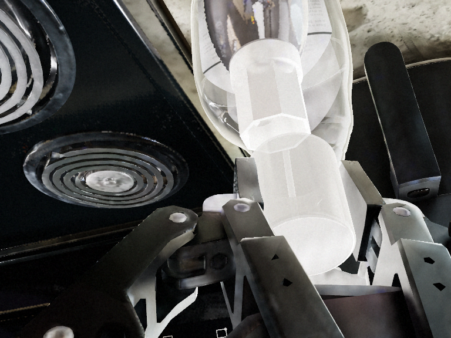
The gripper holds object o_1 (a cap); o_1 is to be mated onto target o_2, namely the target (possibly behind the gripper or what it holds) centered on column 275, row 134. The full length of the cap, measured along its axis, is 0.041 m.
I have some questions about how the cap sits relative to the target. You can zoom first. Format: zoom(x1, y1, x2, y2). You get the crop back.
zoom(110, 60, 370, 320)
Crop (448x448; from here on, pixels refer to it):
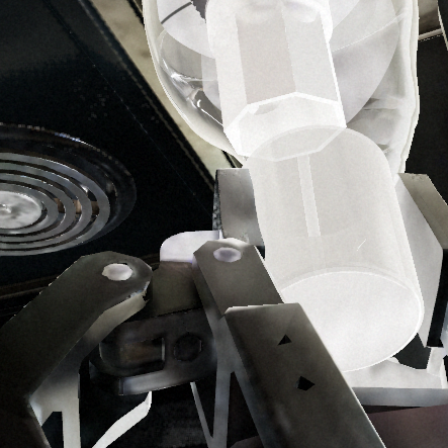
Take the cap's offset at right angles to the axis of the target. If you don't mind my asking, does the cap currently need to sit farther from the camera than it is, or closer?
closer
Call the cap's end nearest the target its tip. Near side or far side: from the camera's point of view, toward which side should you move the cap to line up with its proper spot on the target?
Near side
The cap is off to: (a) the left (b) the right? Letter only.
b
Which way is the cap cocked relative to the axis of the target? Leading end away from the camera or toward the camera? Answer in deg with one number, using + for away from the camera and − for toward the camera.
20
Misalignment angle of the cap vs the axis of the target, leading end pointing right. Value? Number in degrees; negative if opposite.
0
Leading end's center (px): (313, 186)
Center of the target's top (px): (285, 129)
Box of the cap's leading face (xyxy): [237, 124, 390, 239]
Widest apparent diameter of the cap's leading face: 154 px
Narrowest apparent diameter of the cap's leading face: 113 px
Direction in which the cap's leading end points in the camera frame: [-0.01, -0.66, 0.75]
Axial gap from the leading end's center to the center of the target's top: 16 mm
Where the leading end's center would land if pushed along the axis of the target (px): (303, 130)
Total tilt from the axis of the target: 20°
